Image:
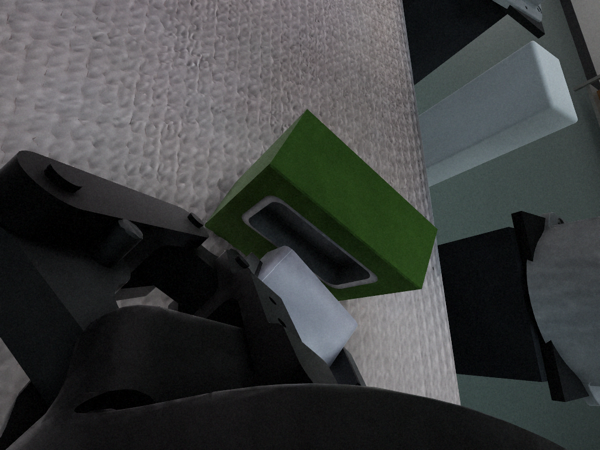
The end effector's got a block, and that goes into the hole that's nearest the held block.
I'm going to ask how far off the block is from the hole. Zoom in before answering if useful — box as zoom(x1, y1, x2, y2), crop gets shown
zoom(160, 130, 410, 380)
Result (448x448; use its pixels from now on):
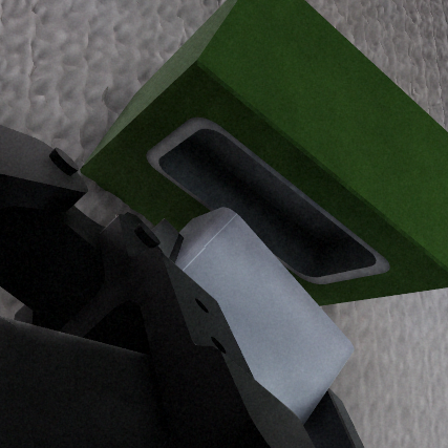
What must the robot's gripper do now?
Swing the block's rear end 14° right, pivoting on its leading end. Shift the block 9 mm left and 17 mm closer to the camera. Then guide it straight in.
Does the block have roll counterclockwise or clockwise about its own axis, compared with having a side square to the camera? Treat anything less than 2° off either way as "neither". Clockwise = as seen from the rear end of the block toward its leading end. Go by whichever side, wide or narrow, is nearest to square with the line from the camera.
clockwise
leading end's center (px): [269, 284]
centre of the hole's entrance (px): [264, 211]
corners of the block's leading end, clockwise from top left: [186, 221], [229, 204], [360, 353], [302, 349]
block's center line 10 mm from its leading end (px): [245, 313]
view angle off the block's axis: 67°
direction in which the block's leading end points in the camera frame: [0.61, -0.63, 0.49]
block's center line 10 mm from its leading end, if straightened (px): [253, 318]
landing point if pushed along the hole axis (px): [283, 254]
